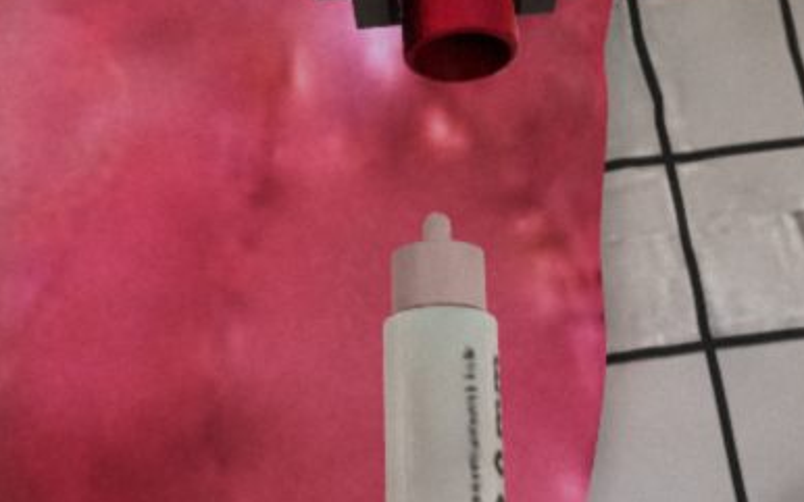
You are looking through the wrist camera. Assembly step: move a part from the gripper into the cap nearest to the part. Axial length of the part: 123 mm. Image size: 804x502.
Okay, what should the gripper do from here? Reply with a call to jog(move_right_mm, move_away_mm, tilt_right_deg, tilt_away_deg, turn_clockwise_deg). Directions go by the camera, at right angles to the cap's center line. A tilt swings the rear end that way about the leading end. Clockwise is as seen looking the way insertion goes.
jog(5.7, -4.0, 3, -1, 0)

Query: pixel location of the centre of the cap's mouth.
[461, 57]

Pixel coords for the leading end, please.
[436, 213]

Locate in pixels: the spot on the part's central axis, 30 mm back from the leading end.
[443, 431]

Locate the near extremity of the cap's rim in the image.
[460, 32]

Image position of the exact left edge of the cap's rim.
[412, 62]

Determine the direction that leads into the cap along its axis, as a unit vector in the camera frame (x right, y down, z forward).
[-0.08, -0.93, 0.36]

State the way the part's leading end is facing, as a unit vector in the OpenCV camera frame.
[-0.03, -0.94, 0.34]

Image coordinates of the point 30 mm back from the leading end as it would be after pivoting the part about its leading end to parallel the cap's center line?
[456, 429]

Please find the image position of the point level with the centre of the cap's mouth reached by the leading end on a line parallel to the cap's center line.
[423, 74]
